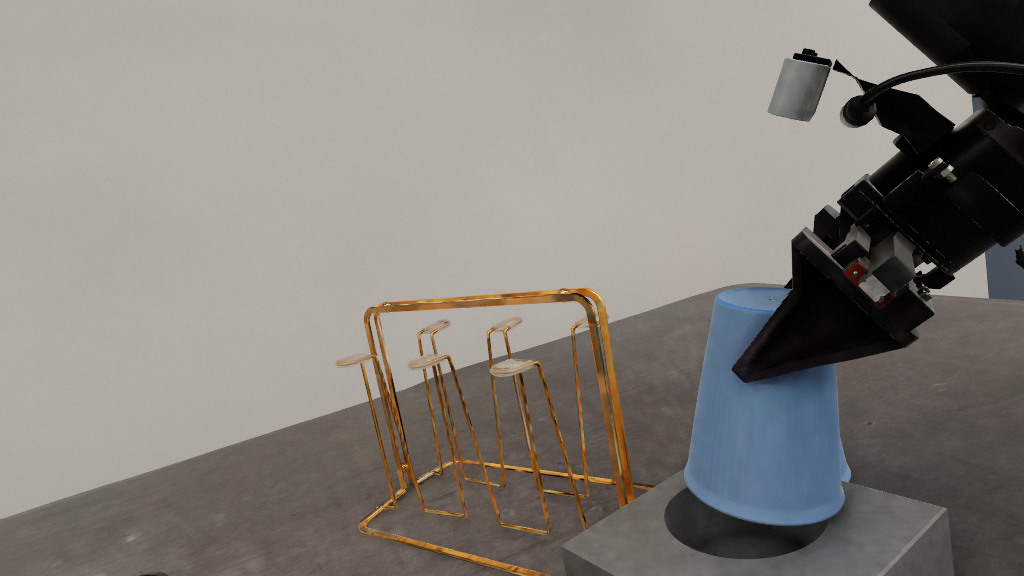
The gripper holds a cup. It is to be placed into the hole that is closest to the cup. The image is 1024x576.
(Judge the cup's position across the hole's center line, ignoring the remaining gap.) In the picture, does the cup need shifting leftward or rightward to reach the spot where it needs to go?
It needs shifting leftward.

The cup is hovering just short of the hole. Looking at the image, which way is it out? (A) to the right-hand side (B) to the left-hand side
A

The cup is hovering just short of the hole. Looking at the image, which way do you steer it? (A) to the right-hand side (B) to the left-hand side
B

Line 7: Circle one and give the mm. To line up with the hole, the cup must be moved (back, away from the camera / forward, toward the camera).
Forward, toward the camera, 12.2 mm

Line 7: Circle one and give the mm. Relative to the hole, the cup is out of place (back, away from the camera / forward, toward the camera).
Back, away from the camera, 12.2 mm

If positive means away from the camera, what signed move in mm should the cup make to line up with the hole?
-12.2 mm

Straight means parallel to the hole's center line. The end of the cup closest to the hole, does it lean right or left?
It leans left.

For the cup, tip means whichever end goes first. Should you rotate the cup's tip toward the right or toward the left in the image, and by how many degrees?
Toward the right, 10°

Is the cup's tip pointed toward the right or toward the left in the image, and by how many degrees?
Toward the left, 10°
